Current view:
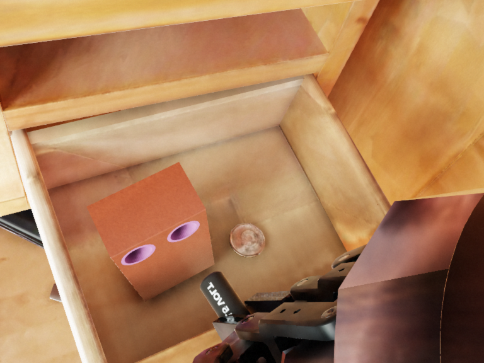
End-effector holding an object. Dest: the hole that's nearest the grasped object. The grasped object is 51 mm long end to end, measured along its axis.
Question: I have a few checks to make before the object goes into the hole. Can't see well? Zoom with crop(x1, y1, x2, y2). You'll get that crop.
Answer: crop(140, 190, 270, 320)
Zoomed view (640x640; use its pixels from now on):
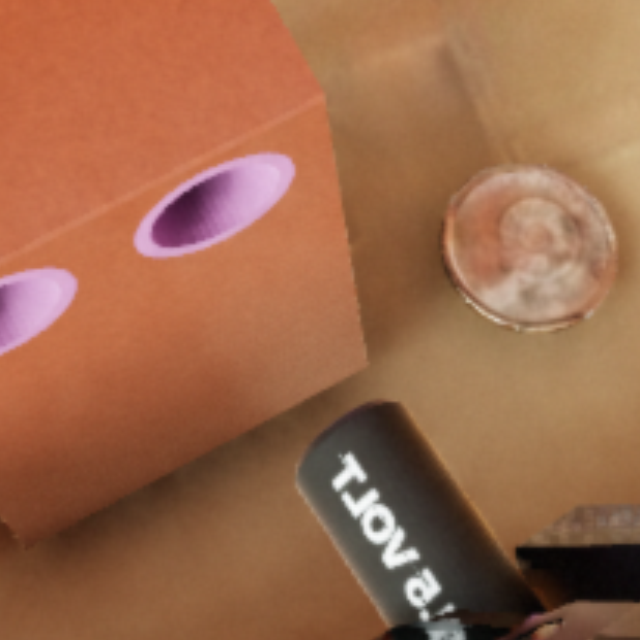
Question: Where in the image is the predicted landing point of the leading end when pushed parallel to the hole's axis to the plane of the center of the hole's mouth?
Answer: (218, 205)
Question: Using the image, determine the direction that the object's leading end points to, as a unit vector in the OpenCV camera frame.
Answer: [-0.58, -0.72, 0.37]
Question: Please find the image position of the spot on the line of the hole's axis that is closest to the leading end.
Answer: (340, 436)
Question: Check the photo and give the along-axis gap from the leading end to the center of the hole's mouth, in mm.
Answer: 26
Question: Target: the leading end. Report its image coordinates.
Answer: (344, 435)
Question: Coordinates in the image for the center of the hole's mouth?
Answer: (215, 206)
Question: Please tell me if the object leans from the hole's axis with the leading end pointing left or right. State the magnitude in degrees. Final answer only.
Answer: 6° left
